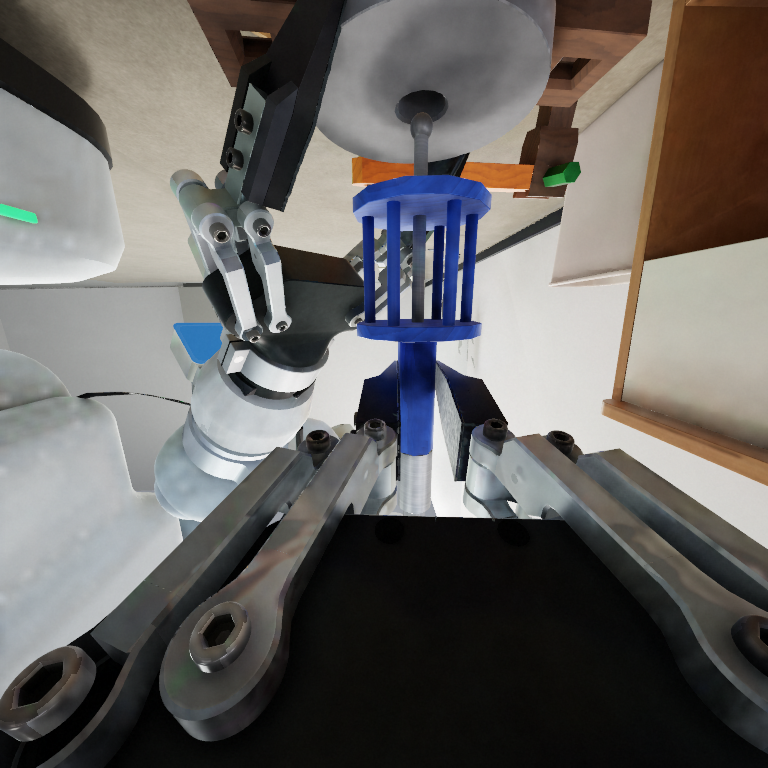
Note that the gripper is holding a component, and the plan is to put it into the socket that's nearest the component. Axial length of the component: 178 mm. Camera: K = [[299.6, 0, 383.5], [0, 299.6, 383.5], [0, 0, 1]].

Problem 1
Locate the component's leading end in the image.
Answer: [421, 113]
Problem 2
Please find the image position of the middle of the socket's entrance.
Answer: [421, 108]
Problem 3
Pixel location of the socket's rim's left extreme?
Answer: [396, 111]
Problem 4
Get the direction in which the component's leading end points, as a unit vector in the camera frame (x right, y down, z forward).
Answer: [-0.01, -0.96, -0.27]
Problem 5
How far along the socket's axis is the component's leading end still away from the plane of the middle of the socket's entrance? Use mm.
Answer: 3 mm
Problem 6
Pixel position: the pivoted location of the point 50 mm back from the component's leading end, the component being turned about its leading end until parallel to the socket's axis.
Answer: [420, 266]
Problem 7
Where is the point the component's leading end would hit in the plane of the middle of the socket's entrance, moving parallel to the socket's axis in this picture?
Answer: [421, 105]
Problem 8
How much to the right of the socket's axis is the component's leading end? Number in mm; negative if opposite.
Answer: 0
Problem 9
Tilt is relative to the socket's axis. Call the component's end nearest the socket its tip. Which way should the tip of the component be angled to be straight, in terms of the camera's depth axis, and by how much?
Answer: Away from the camera, 2°
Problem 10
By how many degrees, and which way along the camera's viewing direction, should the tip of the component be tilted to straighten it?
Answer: 2° away from the camera
